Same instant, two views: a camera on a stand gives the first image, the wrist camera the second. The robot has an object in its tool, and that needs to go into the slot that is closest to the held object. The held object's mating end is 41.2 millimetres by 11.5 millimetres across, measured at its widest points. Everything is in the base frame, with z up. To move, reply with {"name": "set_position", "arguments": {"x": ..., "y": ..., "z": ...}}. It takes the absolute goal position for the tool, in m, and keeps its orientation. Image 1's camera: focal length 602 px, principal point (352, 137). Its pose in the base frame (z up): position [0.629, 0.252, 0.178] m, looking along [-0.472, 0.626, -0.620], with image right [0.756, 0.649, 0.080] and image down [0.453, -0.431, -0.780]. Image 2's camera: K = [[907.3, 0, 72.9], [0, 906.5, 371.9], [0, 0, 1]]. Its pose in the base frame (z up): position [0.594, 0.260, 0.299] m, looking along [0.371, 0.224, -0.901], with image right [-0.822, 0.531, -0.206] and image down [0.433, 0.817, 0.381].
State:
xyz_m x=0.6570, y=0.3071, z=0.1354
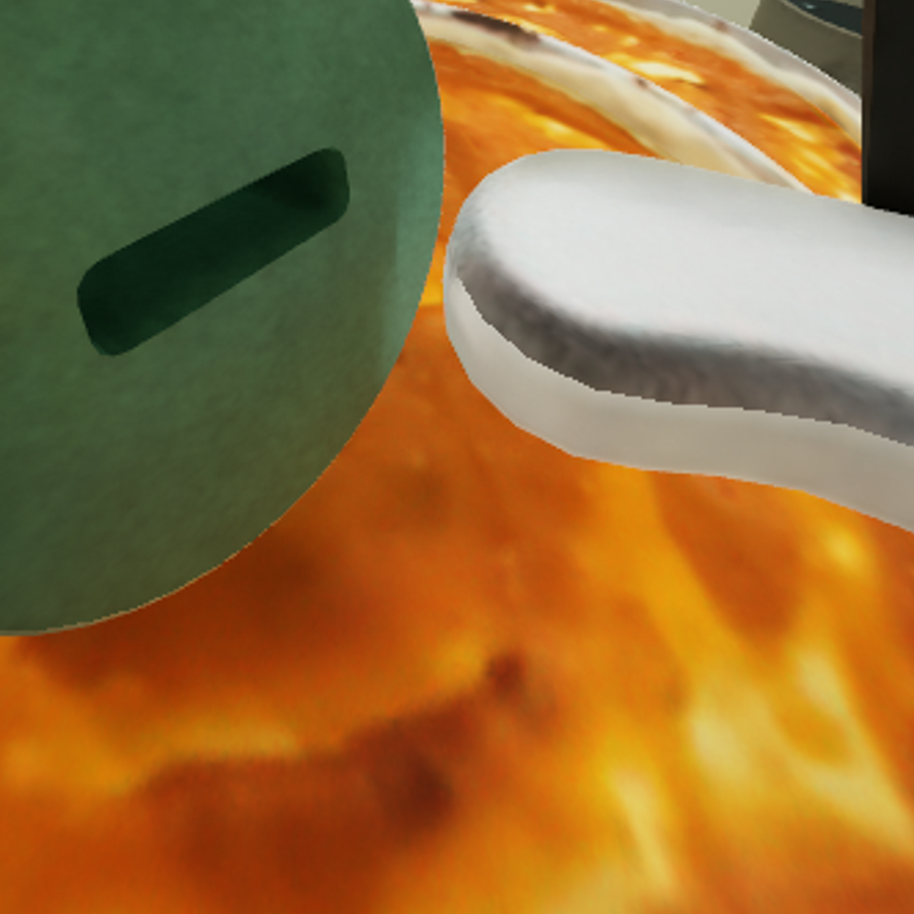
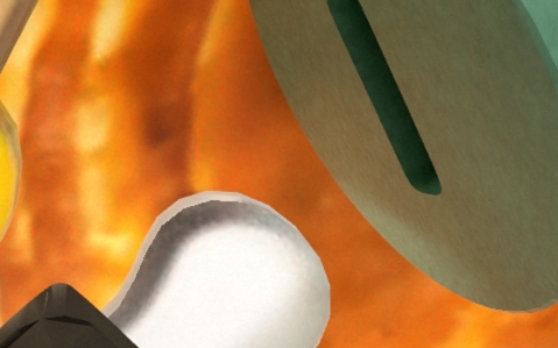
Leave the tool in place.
{"name": "set_position", "arguments": {"x": 0.6570, "y": 0.3071, "z": 0.1354}}
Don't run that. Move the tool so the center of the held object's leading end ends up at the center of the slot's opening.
{"name": "set_position", "arguments": {"x": 0.6333, "y": 0.2935, "z": 0.1248}}
